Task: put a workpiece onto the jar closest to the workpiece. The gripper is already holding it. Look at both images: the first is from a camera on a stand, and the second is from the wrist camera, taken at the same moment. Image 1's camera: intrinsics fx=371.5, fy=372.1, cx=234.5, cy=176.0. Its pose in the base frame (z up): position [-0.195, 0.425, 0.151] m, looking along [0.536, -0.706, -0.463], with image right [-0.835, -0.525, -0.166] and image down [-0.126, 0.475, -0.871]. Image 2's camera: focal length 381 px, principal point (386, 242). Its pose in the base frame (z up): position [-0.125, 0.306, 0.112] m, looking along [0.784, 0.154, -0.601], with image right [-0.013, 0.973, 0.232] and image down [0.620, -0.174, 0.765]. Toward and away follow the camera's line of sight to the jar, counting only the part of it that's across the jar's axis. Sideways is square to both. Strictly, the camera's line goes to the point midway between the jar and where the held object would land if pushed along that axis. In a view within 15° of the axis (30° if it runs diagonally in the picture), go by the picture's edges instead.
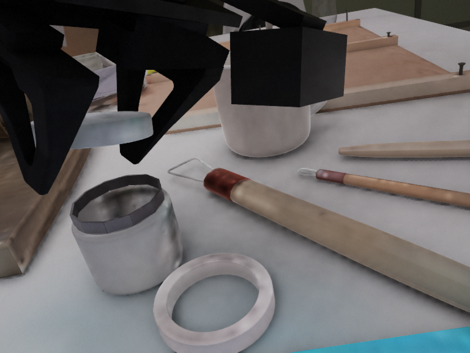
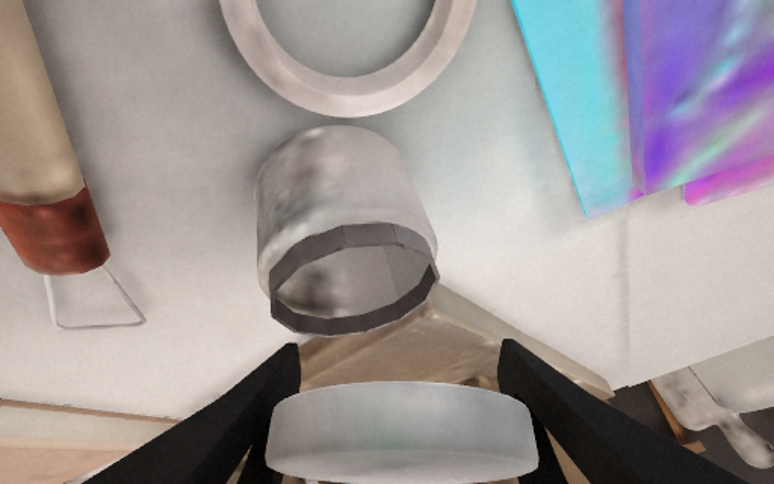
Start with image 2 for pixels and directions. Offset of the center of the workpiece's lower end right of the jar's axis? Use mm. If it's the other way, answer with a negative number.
3.7
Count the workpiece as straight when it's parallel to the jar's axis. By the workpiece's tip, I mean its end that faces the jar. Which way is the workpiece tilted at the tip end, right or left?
Right
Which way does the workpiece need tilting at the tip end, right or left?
Left
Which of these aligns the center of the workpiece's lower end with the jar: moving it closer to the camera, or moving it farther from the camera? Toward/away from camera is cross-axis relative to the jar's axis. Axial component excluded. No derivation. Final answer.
farther
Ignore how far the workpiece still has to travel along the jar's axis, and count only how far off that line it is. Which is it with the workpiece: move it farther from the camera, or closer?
Move it farther from the camera, 4.7 mm.
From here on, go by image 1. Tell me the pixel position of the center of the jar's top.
(116, 196)
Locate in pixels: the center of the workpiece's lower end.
(94, 137)
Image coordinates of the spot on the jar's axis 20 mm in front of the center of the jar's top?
(105, 166)
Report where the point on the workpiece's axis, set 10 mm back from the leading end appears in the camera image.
(92, 118)
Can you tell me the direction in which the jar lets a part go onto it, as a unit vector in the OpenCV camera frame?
[0.17, 0.87, 0.46]
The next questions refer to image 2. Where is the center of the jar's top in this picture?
(357, 296)
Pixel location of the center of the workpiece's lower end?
(400, 420)
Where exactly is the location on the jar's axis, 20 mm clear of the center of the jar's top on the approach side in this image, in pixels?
(370, 356)
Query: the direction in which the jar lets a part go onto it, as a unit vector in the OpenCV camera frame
[-0.23, -0.76, 0.60]
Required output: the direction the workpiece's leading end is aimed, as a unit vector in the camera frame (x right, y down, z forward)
[0.01, -0.79, 0.61]
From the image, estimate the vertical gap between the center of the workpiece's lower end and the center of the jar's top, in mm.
39.3 mm
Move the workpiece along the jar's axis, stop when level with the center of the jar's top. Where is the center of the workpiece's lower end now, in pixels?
(367, 286)
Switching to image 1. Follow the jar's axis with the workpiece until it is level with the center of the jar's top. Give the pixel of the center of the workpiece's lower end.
(118, 200)
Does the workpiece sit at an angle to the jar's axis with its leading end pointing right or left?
left
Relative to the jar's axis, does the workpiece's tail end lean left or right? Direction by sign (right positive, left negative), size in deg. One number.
11
